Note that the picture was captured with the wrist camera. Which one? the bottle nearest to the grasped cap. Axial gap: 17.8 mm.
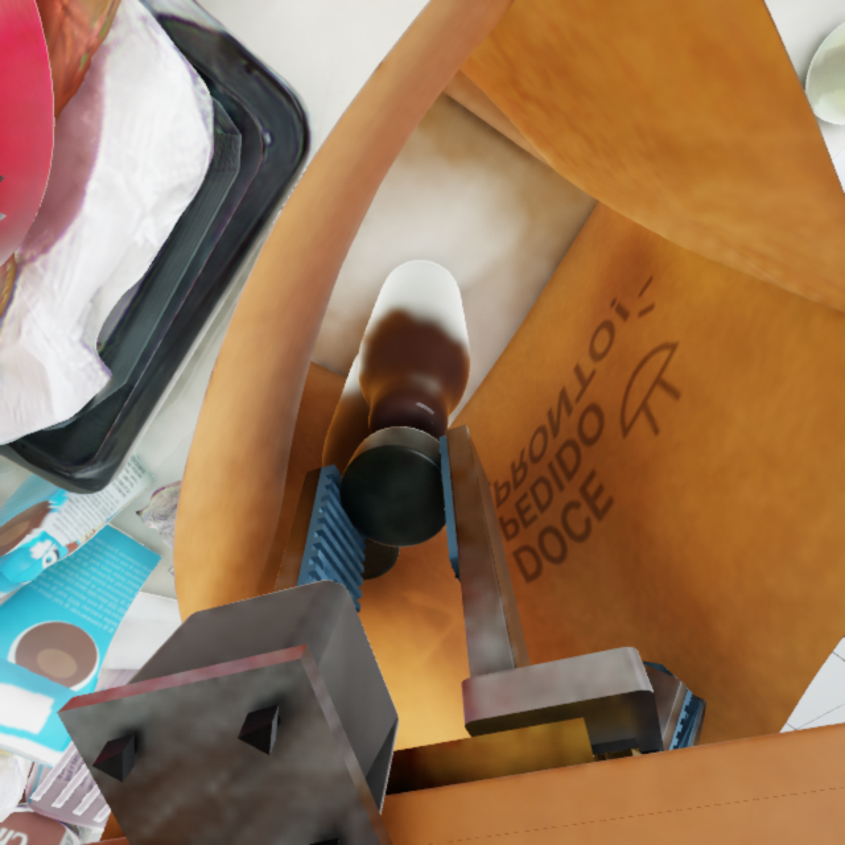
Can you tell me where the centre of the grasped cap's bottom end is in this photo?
[402, 474]
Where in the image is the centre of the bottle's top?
[407, 436]
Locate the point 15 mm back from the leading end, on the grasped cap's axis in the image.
[395, 500]
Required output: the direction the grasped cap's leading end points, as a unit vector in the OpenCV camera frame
[0.11, -0.36, 0.93]
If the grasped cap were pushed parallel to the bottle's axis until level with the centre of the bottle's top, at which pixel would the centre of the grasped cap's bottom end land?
[405, 444]
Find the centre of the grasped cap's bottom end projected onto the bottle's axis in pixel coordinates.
[404, 465]
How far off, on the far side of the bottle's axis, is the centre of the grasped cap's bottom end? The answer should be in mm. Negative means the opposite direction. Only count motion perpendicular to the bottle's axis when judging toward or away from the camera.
3
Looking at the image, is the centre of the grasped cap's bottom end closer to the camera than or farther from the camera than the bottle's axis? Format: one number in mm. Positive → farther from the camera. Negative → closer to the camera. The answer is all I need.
3
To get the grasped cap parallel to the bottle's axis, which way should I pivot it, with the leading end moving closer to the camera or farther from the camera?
closer
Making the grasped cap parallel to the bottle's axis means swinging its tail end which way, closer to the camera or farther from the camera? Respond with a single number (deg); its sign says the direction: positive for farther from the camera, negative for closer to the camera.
6
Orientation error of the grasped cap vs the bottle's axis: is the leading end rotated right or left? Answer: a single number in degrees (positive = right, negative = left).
6
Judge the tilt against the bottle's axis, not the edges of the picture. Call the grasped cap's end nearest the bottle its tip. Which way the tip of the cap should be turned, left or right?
It should be turned to the left.
